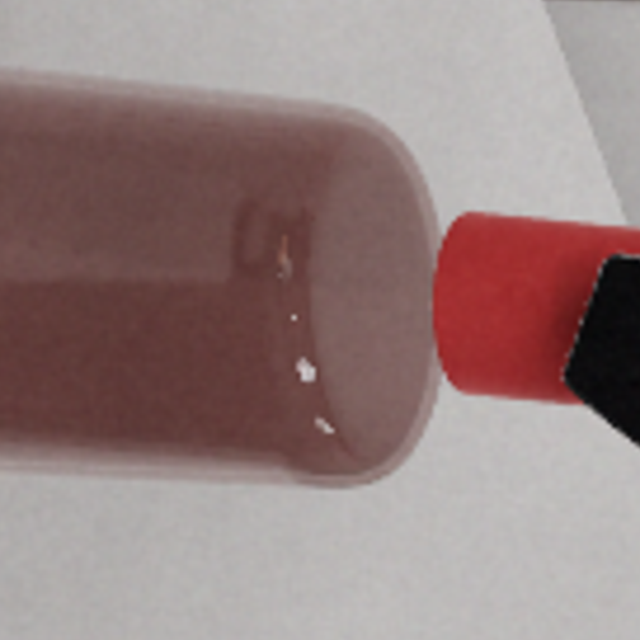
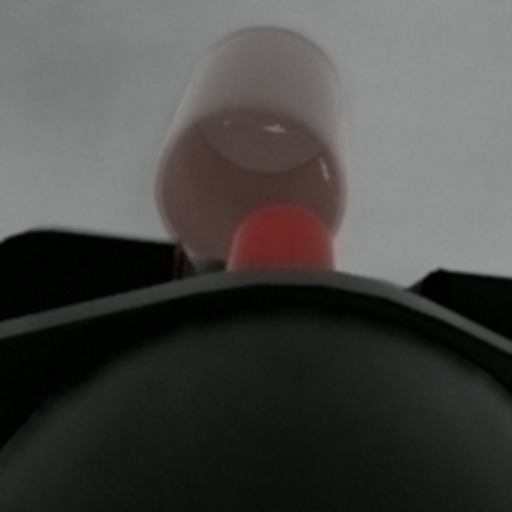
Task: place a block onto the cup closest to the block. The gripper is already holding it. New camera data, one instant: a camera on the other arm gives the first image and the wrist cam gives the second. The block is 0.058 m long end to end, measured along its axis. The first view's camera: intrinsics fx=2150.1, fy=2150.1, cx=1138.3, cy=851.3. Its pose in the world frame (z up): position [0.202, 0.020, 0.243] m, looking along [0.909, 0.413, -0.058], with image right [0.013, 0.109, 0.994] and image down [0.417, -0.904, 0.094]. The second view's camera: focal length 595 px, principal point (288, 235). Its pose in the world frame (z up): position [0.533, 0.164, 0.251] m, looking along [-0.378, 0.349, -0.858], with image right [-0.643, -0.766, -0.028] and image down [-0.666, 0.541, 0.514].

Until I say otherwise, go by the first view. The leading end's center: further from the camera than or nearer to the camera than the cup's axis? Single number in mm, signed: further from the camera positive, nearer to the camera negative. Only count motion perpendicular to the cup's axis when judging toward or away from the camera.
-11.4

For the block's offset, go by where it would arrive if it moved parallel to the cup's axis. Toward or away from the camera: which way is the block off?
Toward the camera

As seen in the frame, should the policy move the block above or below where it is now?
Below

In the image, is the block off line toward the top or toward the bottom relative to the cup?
Toward the top
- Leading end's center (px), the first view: (465, 303)
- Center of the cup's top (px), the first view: (386, 304)
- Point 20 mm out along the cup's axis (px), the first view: (507, 314)
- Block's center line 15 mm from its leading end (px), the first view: (560, 313)
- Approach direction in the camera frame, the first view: [-0.99, -0.09, 0.06]
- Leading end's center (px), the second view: (283, 249)
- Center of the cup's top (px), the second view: (249, 206)
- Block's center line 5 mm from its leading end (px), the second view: (282, 258)
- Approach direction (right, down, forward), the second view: [0.03, -0.51, 0.86]
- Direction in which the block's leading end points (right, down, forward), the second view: [0.03, -0.50, 0.87]
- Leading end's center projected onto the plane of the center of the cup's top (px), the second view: (285, 217)
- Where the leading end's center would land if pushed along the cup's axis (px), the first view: (355, 294)

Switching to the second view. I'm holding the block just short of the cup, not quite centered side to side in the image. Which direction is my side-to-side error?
Rightward.

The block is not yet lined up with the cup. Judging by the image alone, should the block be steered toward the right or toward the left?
Toward the left
